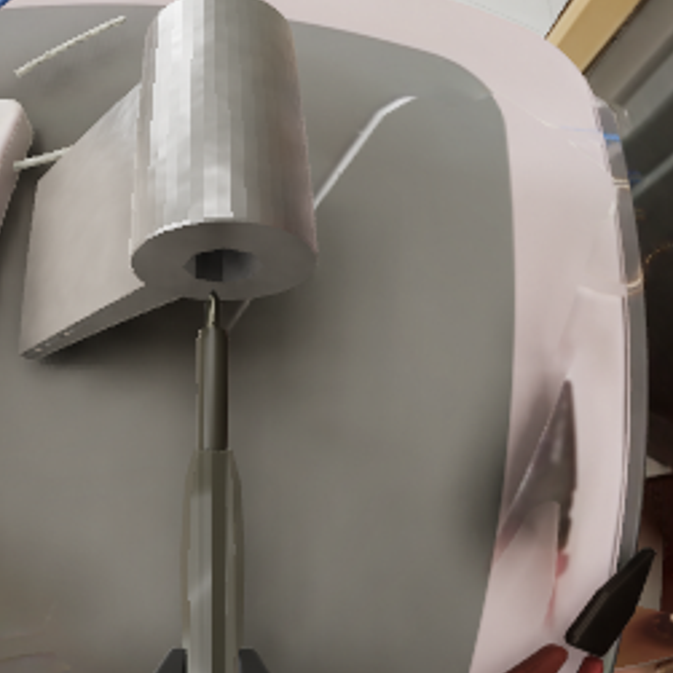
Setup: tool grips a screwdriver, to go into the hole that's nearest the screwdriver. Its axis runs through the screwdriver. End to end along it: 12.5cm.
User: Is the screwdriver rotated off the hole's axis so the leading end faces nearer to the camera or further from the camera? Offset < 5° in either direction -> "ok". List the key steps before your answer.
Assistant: If it were straight, the screwdriver would be seen about 67° from end-on
It's seen about 80° from end-on
Its back end leans 80 - 67 = 13° further from the camera, so its leading end points nearer to the camera
Final answer: Nearer

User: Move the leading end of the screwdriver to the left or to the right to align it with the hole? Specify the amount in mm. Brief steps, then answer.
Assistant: Leading end at (213, 286), hole at (223, 266)
Gap along the axis ≈ 0.3 mm
Pushed straight in, it lands at (213, 284)
Its miss has a component of 10.4 px to the left
Scale that way ≈ 5.69 px/mm
Offset = 10.4 / 5.69 = 1.8 mm
Final answer: Right, 1.8 mm

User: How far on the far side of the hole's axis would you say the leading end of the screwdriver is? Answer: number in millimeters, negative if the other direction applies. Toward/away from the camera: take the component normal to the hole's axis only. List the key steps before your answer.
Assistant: Leading end at (213, 286), hole at (223, 266)
Gap along the axis ≈ 0.3 mm
Pushed straight in, it lands at (213, 284)
Its miss has a component of 18.2 px further from the camera
Scale that way ≈ 2.31 px/mm
Offset = 18.2 / 2.31 = 7.9 mm
Final answer: 7.9

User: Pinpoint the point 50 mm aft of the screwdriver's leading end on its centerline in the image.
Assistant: (212, 552)
